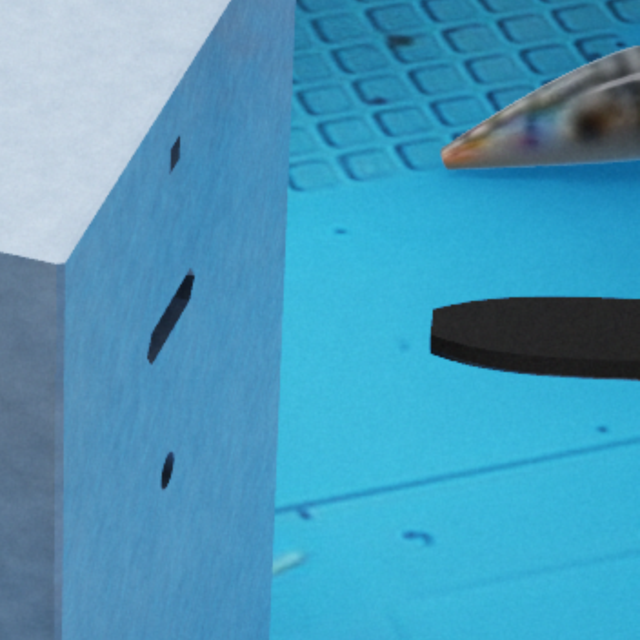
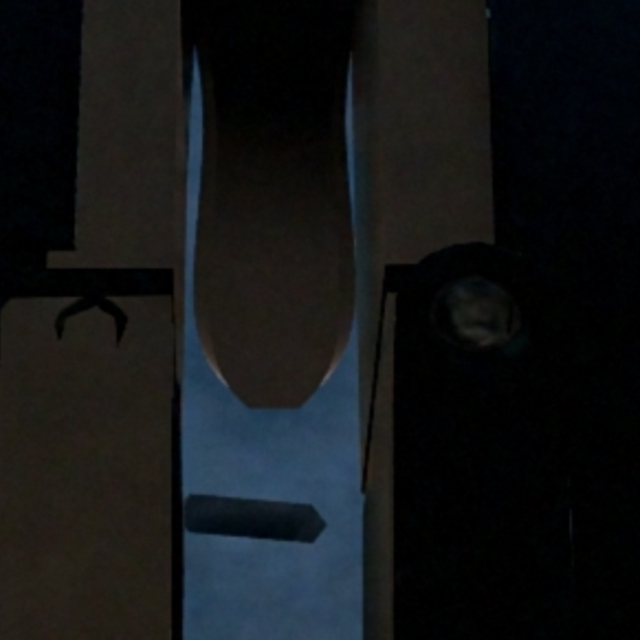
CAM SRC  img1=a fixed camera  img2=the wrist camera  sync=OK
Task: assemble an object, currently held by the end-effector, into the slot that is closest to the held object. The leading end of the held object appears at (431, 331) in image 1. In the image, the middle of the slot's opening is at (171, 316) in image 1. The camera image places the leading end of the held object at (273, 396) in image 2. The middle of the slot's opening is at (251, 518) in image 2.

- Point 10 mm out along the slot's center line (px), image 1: (273, 338)
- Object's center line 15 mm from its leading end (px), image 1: (597, 338)
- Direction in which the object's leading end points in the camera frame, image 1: [-0.98, -0.04, 0.22]
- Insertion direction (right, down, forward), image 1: [-0.92, -0.20, 0.35]
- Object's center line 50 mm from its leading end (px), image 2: (276, 29)
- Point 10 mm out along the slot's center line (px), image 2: (275, 461)
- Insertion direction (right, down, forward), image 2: [-0.25, 0.63, 0.74]
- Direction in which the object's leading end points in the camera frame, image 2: [-0.04, 0.60, 0.80]
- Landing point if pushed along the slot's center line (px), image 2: (214, 538)
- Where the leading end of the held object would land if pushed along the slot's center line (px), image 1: (182, 277)
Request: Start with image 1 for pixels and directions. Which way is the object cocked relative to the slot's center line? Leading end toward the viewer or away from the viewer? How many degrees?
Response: Toward, 8 degrees
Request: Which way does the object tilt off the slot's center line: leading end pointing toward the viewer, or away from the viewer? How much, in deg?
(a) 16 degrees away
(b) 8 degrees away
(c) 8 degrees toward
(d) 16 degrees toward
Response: c
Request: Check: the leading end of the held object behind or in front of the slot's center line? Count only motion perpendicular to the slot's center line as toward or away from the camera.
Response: Behind
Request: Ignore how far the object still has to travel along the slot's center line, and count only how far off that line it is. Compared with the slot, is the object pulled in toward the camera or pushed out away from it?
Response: Pushed out
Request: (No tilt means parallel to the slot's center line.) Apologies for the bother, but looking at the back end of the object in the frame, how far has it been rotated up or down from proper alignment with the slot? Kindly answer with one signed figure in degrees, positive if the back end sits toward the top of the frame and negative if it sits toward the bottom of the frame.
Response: +10°
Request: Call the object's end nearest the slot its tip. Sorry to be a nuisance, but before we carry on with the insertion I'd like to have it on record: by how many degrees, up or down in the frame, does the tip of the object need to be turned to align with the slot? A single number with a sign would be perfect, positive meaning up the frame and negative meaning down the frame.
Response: +10°
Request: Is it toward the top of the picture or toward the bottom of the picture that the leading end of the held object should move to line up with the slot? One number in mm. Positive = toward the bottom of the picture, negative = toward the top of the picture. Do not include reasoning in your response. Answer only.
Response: +3.8
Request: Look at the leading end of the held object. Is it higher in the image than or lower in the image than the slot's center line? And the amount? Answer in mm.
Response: Higher, 3.8 mm
